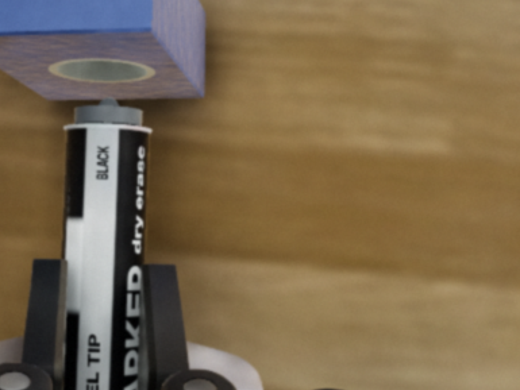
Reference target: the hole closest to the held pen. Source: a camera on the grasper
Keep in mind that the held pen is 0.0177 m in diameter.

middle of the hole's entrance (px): (101, 71)
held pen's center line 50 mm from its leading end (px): (99, 350)
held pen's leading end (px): (108, 97)
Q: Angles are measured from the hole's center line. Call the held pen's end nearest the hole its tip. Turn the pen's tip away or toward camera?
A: away
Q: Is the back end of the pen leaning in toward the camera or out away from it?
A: away
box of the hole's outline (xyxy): [56, 60, 147, 80]
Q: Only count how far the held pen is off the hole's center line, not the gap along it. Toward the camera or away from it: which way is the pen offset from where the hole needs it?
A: Toward
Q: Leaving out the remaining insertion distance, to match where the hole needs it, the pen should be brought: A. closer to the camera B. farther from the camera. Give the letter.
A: B
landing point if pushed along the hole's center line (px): (110, 64)
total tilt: 4°
